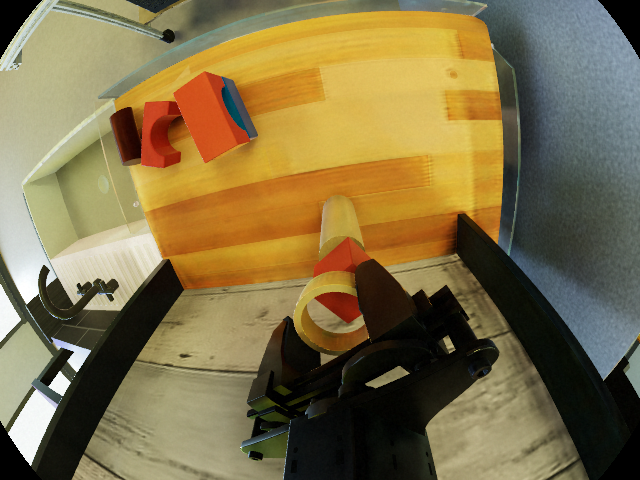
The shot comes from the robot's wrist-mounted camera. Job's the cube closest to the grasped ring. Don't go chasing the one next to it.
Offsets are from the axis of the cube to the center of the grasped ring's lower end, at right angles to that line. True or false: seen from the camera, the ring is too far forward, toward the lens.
False
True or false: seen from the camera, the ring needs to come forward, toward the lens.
True
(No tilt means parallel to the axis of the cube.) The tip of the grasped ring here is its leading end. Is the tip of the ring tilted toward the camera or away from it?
away
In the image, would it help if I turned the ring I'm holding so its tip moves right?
No
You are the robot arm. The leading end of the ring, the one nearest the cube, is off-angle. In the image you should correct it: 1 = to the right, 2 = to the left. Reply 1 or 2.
2
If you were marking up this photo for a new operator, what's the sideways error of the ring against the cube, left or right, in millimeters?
Left, 6.0 mm
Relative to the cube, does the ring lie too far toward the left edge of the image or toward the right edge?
It lies too far toward the left edge.
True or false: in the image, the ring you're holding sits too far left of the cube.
True
